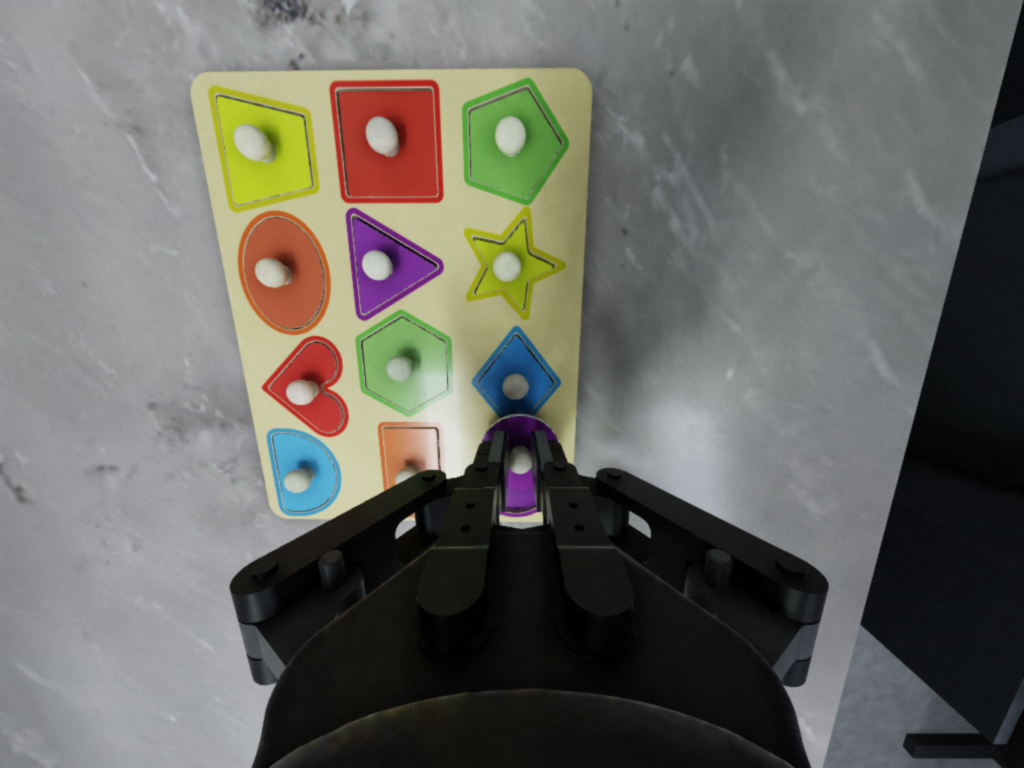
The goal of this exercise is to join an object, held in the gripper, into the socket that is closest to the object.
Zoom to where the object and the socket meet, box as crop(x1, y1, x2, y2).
crop(400, 290, 650, 540)
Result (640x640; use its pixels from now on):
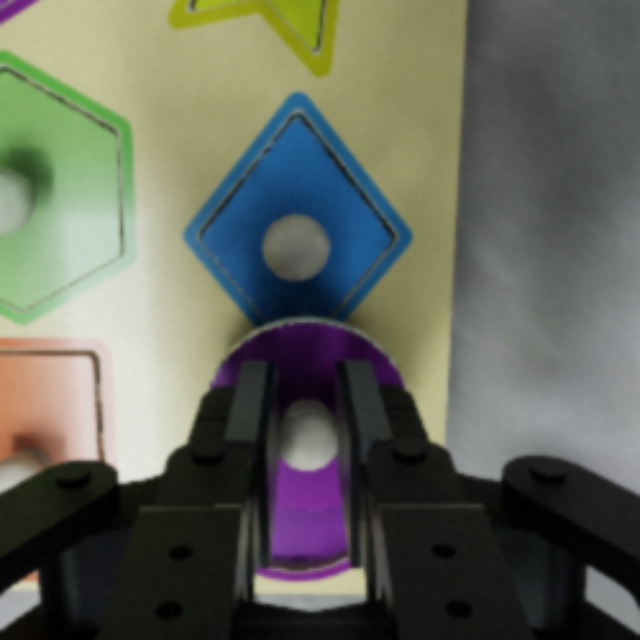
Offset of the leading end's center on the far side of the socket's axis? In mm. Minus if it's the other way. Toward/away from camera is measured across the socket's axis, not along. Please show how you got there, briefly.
Leading end at [307, 411], socket at [296, 485]
Gap along the axis ≈ 6.8 mm
Pushed straight in, it lands at [307, 398]
Its miss has a component of 87.1 px toward the camera
Scale that way ≈ 4.15 px/mm
Offset = 87.1 / 4.15 = 21.0 mm
Answer: -21.0
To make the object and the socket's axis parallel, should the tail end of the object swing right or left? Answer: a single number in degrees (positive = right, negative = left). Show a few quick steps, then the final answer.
Leading end at [307, 411]
10 mm back along its center line: [307, 434]
If it were straight, that would be at [307, 433]
The difference has a component of 0.5 px left
At about 5.06 px/mm, that's 0.5 / 5.06 = 0.1 mm
Its tail end leans asin(0.1 / 10) = 1° that way, so its leading end points right
Answer: 1
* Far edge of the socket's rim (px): [296, 571]
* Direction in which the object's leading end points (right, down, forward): [0.03, -0.24, 0.97]
